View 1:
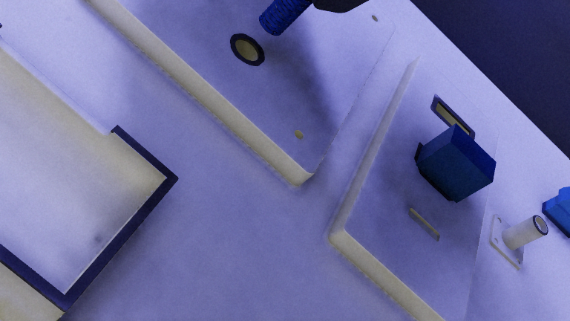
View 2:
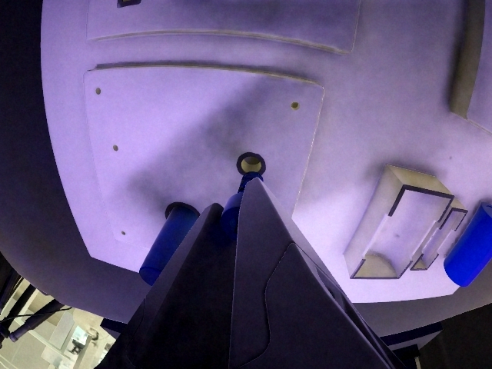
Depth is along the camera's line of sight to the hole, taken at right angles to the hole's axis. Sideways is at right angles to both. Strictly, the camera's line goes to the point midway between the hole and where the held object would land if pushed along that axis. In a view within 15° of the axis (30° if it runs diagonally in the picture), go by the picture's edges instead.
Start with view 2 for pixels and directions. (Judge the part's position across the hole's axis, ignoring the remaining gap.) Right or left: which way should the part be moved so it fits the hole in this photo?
left
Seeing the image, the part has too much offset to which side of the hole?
The right
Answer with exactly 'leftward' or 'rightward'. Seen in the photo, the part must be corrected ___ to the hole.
leftward
